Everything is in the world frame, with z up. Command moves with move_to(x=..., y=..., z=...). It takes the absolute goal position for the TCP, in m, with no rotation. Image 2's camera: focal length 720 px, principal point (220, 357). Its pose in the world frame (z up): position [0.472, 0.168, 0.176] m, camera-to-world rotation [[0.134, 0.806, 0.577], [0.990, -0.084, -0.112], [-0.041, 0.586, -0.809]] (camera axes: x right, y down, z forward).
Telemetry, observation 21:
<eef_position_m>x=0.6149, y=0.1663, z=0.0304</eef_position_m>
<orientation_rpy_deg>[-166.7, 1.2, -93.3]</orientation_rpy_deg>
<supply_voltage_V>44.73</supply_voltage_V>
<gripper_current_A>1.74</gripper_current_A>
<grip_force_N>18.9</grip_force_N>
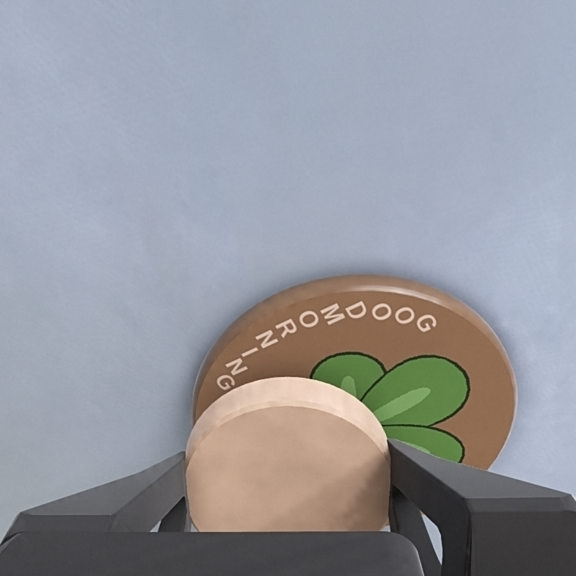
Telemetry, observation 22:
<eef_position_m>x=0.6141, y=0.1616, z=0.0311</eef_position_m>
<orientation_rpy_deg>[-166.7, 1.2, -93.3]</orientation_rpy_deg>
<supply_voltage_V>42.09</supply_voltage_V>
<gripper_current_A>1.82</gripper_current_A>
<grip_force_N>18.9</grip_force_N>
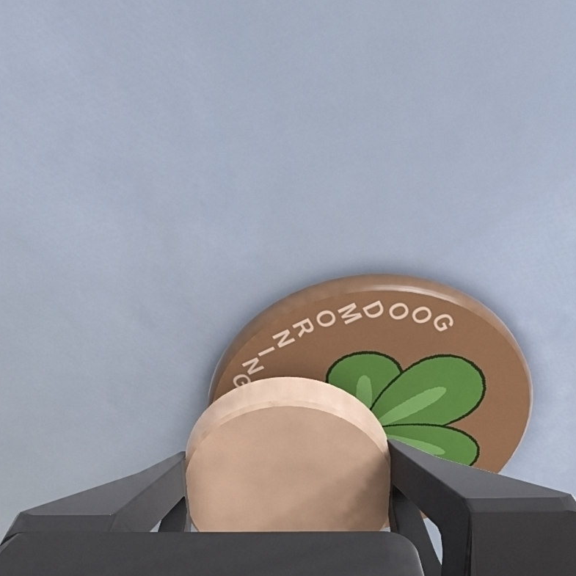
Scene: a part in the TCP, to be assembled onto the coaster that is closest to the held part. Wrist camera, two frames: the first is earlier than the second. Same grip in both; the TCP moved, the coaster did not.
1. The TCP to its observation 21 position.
move_to(x=0.6149, y=0.1663, z=0.0304)
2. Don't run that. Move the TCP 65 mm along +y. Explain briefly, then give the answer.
Now at x=0.6141, y=0.1616, z=0.0311
Move by x=0.0000, y=0.0650, z=0.0000
x: 0.6141 + 0.0000 = 0.6141
y: 0.1616 + 0.0650 = 0.2266
z: 0.0311 + 0.0000 = 0.0311
So: move_to(x=0.6141, y=0.2266, z=0.0311)
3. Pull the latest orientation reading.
[-166.7, 1.2, -93.3]
